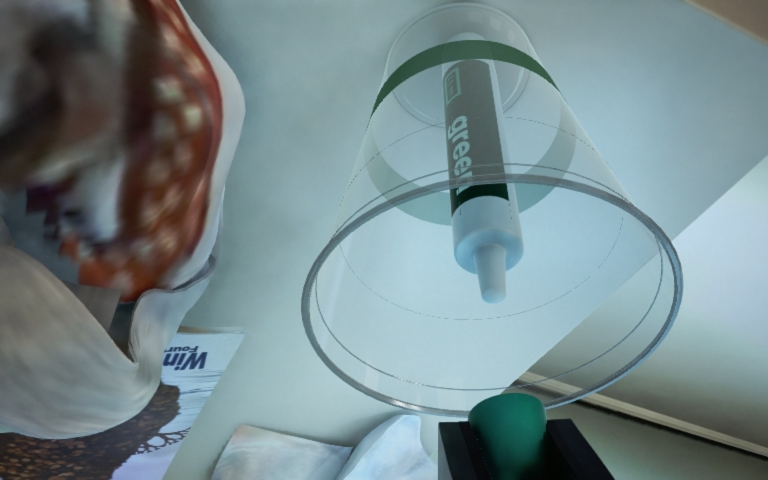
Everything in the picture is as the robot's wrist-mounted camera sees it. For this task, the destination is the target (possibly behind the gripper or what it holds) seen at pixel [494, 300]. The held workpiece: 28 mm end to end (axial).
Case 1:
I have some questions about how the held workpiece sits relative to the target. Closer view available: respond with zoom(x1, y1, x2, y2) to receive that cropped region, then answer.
zoom(380, 210, 650, 480)
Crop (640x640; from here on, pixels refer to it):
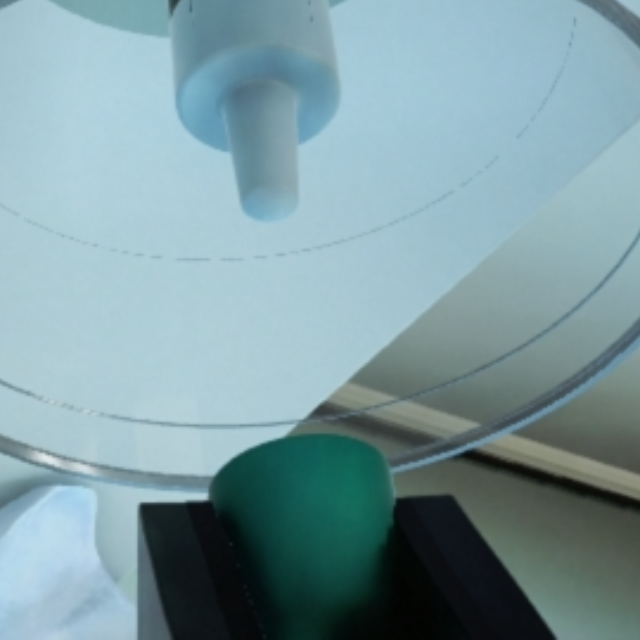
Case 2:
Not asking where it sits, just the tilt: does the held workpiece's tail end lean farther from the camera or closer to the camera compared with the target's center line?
farther
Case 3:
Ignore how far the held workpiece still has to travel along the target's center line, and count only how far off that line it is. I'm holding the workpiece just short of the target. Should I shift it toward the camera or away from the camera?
I should shift it toward the camera.
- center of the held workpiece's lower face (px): (296, 477)
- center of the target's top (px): (271, 214)
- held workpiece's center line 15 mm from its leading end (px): (314, 627)
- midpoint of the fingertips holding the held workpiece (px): (294, 598)
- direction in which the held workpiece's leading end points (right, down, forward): [0.01, -0.74, 0.68]
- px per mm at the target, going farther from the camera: 6.3
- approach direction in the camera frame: [0.01, -0.71, 0.70]
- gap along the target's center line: 26 mm
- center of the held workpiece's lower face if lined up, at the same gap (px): (299, 430)
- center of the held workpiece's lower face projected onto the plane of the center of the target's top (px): (270, 263)
